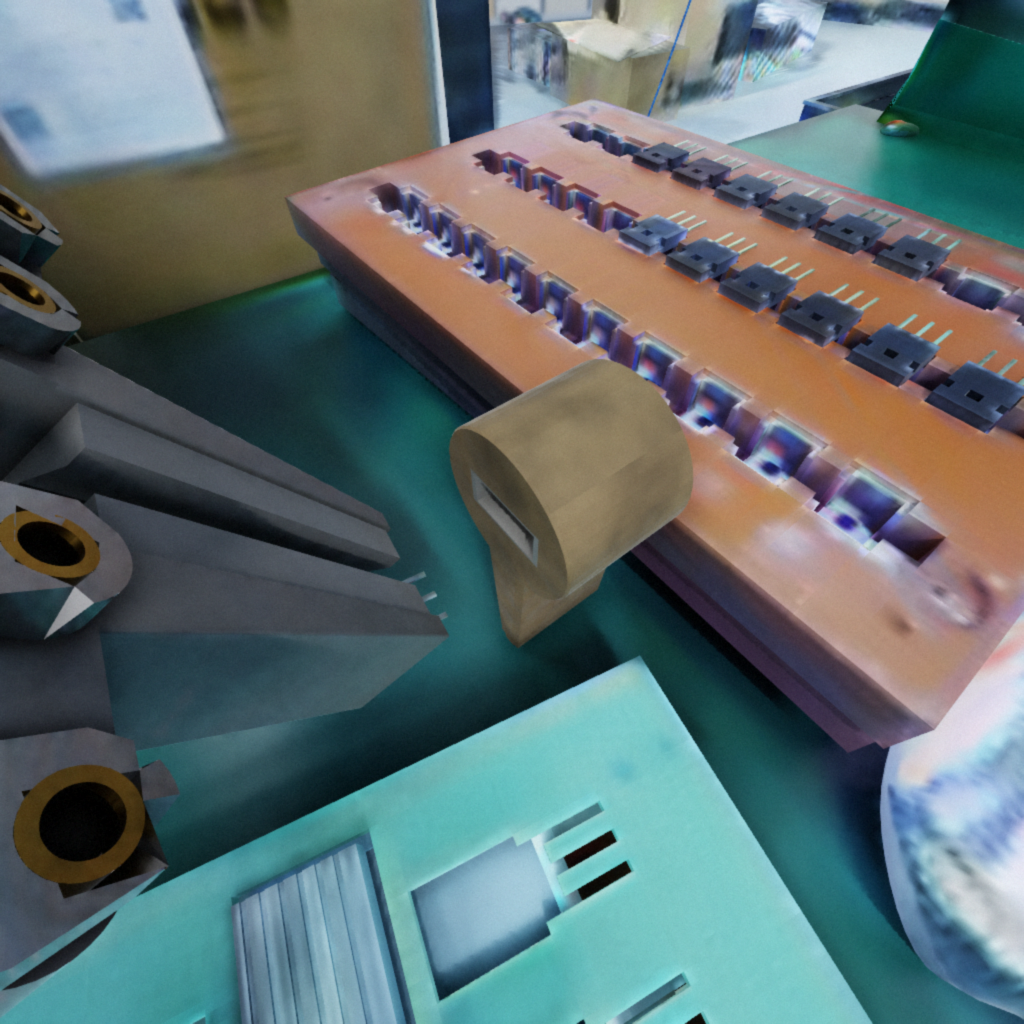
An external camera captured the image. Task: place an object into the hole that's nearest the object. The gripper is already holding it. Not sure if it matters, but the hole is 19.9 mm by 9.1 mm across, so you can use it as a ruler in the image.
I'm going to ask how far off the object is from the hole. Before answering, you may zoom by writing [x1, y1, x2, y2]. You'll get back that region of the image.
[360, 420, 620, 680]
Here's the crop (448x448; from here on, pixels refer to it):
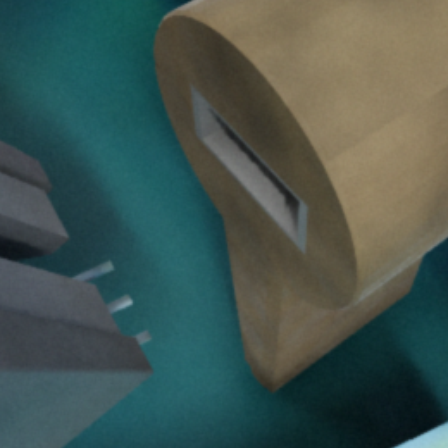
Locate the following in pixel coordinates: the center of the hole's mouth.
(246, 168)
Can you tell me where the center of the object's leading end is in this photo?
(130, 298)
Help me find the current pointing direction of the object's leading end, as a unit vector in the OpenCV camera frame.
[0.86, -0.38, 0.34]
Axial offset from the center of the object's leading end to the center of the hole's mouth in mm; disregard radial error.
18.4 mm
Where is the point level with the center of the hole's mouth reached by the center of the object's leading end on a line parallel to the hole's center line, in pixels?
(247, 223)
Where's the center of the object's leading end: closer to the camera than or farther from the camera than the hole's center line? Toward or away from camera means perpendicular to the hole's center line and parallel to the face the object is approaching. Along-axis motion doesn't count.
Farther
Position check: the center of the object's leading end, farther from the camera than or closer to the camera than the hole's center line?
Farther
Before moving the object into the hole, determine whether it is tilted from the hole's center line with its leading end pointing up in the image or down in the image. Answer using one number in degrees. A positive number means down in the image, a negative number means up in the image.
7.6
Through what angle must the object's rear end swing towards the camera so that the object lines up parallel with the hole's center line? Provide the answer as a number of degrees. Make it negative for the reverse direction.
0.6
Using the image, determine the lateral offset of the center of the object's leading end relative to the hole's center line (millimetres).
13.1 mm
